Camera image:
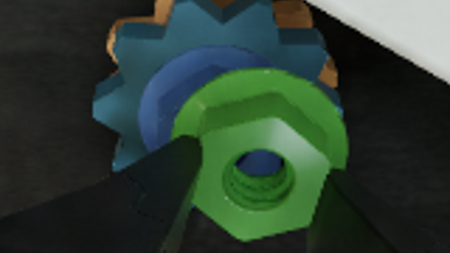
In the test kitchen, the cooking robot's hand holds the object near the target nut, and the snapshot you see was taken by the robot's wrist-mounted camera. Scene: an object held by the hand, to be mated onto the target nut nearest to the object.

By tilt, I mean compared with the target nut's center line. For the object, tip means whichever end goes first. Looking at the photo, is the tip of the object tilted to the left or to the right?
To the right.
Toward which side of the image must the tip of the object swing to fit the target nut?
Left
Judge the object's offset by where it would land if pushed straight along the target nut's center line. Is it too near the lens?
Yes
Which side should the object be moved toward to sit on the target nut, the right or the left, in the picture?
left
